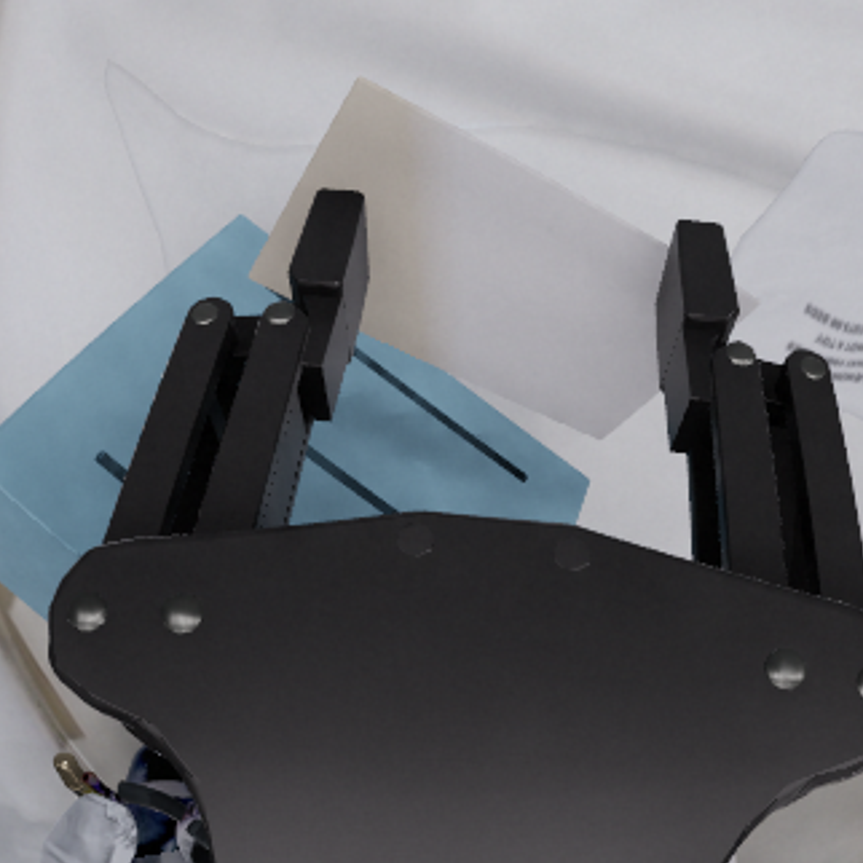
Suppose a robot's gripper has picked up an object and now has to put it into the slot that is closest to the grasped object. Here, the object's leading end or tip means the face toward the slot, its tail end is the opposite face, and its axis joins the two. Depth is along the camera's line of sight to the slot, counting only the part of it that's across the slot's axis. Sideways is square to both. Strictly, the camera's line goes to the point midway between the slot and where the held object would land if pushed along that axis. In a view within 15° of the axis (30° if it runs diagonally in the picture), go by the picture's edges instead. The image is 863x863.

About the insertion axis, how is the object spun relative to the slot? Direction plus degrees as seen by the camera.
CCW 17°

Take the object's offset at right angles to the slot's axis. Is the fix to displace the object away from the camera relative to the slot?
No

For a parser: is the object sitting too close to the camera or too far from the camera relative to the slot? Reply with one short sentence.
It is too far from the camera.
